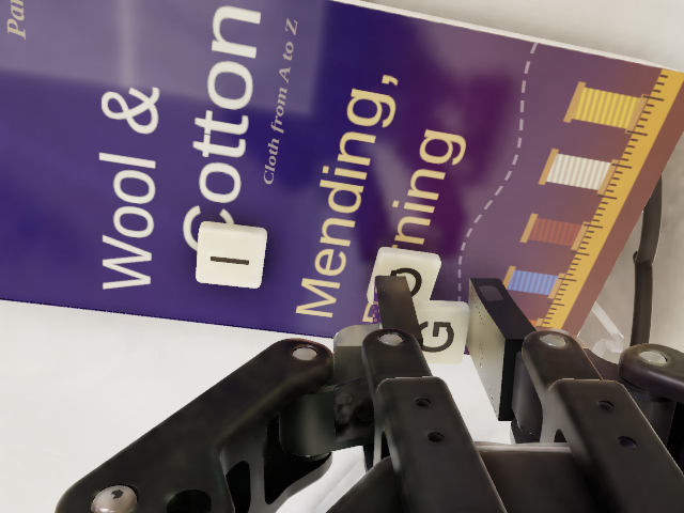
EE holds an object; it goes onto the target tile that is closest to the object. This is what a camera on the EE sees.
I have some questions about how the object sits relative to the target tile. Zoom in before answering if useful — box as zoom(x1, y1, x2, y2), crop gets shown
zoom(340, 210, 510, 380)
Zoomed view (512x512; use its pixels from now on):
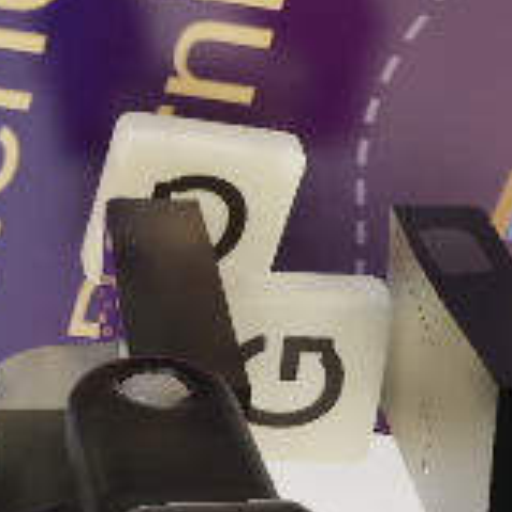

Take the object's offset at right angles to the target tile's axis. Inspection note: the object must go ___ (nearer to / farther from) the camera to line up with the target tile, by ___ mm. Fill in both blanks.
Nearer to, 7.1 mm

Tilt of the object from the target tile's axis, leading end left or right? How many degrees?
Right, 2 degrees

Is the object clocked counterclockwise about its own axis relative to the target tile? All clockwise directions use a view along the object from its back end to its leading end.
Yes

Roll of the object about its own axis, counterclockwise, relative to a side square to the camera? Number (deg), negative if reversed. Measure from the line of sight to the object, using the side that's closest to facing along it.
-19

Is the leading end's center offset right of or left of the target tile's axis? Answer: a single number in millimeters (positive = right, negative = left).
3.9

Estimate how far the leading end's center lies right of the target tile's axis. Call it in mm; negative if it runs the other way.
3.9

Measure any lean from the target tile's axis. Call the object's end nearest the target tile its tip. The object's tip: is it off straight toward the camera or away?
Away, by 8°.

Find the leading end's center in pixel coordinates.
(275, 357)

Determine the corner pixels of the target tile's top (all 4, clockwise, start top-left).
(124, 129), (312, 155), (260, 308), (81, 286)

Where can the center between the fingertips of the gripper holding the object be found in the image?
(284, 301)

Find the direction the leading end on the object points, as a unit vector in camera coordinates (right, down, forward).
[0.00, -0.42, 0.91]

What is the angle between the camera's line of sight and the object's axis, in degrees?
33 degrees

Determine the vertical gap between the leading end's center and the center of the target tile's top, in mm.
15.2 mm

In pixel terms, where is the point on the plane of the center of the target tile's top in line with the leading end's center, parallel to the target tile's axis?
(247, 265)
